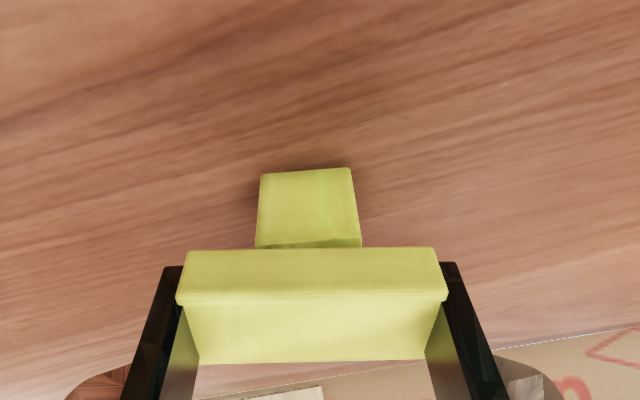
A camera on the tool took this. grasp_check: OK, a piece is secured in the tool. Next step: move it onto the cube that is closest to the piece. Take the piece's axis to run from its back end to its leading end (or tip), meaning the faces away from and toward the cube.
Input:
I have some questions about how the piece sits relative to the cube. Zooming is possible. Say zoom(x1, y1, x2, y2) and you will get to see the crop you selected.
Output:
zoom(130, 40, 490, 400)
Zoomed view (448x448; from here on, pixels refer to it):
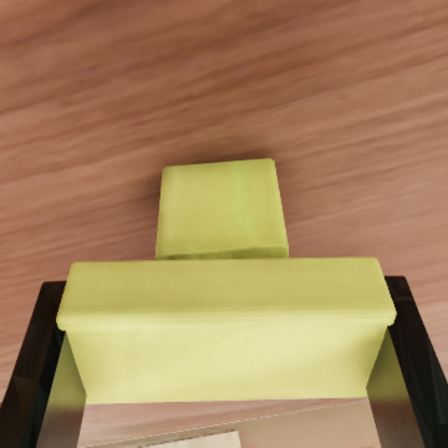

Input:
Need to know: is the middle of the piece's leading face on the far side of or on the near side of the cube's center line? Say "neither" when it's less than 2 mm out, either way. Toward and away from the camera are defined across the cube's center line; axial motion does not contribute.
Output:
near side

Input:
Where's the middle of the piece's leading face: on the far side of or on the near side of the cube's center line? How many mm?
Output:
near side, 5.0 mm

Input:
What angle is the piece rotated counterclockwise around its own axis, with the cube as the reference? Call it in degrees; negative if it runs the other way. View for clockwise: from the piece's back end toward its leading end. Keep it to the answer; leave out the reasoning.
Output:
-5

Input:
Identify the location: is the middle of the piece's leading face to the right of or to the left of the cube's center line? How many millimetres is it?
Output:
left, 0.1 mm

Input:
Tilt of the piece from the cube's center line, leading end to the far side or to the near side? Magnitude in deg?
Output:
far side, 4°

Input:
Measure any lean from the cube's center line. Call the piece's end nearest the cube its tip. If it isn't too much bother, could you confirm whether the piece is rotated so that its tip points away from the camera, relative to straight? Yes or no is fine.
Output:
Yes
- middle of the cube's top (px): [226, 292]
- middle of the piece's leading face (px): [225, 303]
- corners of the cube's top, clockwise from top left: [150, 256], [289, 245], [290, 322], [172, 331]
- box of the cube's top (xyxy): [150, 245, 290, 331]
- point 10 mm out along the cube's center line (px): [227, 329]
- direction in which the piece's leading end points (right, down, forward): [-0.03, -0.64, 0.77]
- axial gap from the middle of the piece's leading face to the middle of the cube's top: 6.6 mm
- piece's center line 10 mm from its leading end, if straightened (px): [227, 344]
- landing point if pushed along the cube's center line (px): [225, 278]
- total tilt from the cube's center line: 4°
